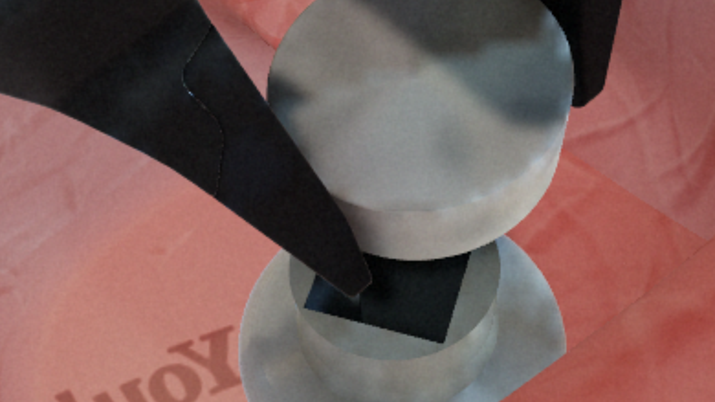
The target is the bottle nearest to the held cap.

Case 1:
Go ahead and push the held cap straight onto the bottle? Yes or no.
No. Swing the held cap's rear end 6° farther from the camera, pivoting on its leading end. Shift the held cap 4 mm left and 15 mm closer to the camera. Then slide it straight on.
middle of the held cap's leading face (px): (417, 135)
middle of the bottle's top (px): (392, 264)
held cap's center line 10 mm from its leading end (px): (415, 96)
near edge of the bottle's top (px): (393, 360)
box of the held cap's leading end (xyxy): [283, 24, 561, 260]
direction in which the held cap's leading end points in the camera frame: [0.21, 0.39, 0.90]
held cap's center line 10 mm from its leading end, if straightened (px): (417, 89)
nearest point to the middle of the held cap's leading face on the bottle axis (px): (390, 221)
